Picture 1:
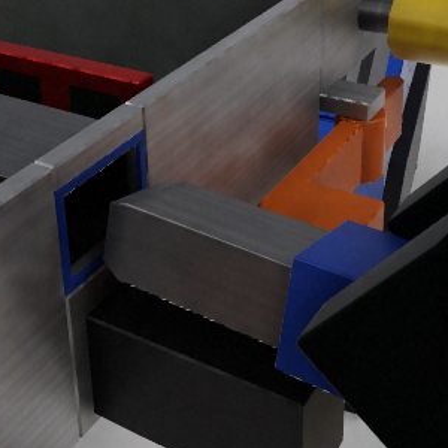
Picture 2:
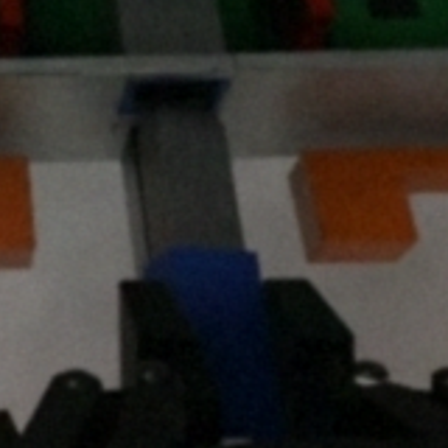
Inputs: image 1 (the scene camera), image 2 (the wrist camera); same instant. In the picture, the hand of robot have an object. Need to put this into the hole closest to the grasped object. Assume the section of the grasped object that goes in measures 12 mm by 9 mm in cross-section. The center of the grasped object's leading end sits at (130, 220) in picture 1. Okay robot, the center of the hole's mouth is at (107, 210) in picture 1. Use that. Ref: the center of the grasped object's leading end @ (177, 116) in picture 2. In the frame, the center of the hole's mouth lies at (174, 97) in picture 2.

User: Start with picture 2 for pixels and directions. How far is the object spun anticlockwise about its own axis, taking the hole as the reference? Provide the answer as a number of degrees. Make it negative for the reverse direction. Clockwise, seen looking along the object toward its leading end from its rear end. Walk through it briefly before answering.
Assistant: Across its leading end, its midline runs from (146, 113) to (208, 119)
Matched to the hole, that would run from (144, 116) to (210, 116)
So it's rolled about 14° clockwise
Answer: -14
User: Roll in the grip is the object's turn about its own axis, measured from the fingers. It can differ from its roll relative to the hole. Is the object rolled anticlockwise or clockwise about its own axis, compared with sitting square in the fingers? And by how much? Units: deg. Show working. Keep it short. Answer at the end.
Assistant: Across its leading end, its midline runs from (146, 113) to (208, 119)
Square in the fingers, that would run from (144, 116) to (210, 116)
So it's rolled about 14° clockwise
Answer: Clockwise, 14°
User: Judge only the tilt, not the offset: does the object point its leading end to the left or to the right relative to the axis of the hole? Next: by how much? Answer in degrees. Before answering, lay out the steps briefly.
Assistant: Leading end at (177, 116)
30 mm back along its center line: (205, 305)
If it were straight, that would be at (208, 303)
The difference has a component of 2.8 px to the left
At about 6.72 px/mm, that's 2.8 / 6.72 = 0.4 mm
Its rear end leans asin(0.4 / 30) = 1° that way, so its leading end points to the right
Answer: Right, 1°
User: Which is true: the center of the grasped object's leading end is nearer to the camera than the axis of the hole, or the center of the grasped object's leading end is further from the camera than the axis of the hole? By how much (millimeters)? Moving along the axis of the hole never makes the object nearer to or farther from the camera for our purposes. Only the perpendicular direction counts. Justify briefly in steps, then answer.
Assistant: Picture 2: leading end at (177, 116), hole at (174, 97)
Picture 1: leading end at (130, 220), hole at (107, 210)
Let g be the gap along the axis, d the offset away from picture 2's camera, and s the offset to the right in picture 2
s ≈ 0.1 mm
In picture 2 it looks 3.2 mm out along the axis: 0.91 g + 0.4 d = 3.2
In picture 1 it looks 0.2 mm across the axis (down is positive): 0.63 d - 0.78 s = 0.2
Solving: g = 3.3 mm, d = 0.4 mm
Answer: Further, 0.4 mm
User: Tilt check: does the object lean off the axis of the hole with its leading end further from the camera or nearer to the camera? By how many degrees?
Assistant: Nearer, 2°
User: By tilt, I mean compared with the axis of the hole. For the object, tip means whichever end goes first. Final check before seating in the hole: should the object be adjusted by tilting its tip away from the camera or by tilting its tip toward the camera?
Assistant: It should be adjusted by tilting its tip 2° away from the camera.
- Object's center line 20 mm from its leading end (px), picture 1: (285, 279)
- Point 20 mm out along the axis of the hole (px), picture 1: (257, 260)
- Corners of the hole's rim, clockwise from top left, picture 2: (139, 84), (219, 83), (208, 109), (131, 110)
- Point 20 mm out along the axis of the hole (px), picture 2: (193, 215)
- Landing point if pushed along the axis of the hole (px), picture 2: (174, 98)
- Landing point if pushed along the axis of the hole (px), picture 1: (108, 212)
